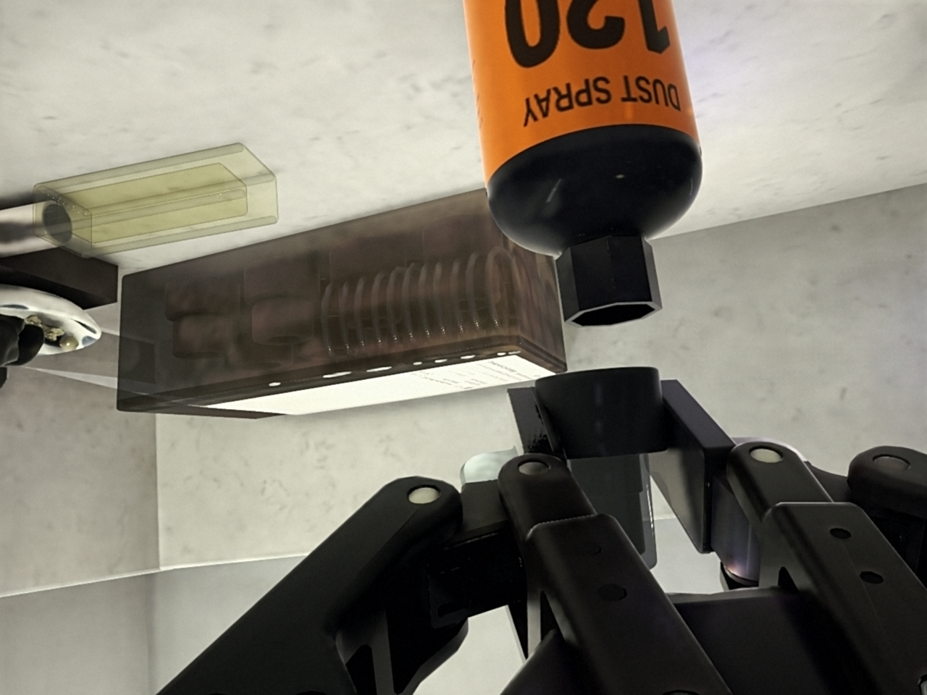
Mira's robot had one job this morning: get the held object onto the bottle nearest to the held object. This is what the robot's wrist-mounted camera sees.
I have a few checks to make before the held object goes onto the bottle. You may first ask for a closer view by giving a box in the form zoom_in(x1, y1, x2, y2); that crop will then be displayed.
zoom_in(470, 270, 760, 560)
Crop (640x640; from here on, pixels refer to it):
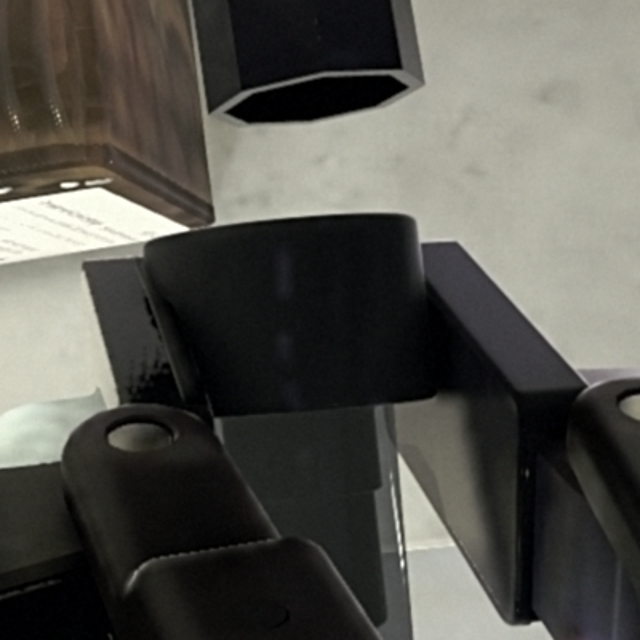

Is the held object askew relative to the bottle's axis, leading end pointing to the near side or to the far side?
near side

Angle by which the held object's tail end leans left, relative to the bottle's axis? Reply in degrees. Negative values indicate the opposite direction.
+2
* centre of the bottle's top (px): (314,100)
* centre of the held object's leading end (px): (277,229)
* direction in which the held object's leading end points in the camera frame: [-0.08, -0.99, 0.13]
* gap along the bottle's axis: 12.0 mm
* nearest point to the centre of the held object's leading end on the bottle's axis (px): (334,221)
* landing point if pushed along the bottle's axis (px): (259,108)
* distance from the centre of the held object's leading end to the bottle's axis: 5.4 mm
